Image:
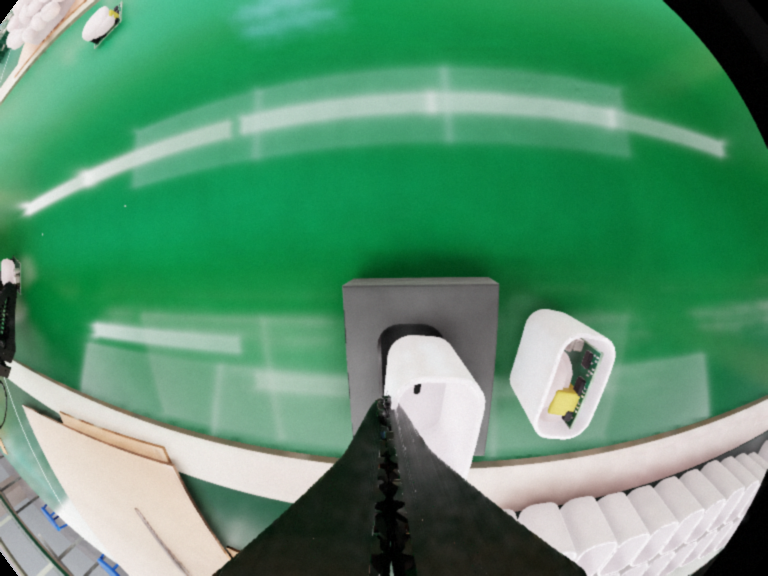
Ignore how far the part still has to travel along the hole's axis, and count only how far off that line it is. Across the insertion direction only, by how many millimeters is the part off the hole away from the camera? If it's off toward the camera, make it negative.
+3.0 mm
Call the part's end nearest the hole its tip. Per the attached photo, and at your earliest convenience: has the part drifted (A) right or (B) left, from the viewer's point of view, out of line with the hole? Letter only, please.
A
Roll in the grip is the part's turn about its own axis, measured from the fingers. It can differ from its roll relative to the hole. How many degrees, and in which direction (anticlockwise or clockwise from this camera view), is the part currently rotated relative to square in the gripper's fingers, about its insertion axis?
7°, clockwise
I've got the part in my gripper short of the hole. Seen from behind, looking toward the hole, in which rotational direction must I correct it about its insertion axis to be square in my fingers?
Counter-clockwise
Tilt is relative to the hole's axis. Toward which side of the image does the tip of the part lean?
Left
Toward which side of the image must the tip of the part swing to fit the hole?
Right
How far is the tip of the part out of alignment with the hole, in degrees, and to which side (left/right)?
8 degrees, left
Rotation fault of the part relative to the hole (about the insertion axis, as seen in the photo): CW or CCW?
CW
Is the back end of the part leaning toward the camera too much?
Yes
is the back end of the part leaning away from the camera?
no
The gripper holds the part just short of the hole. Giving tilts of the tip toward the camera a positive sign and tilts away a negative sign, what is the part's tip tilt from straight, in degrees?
-2°
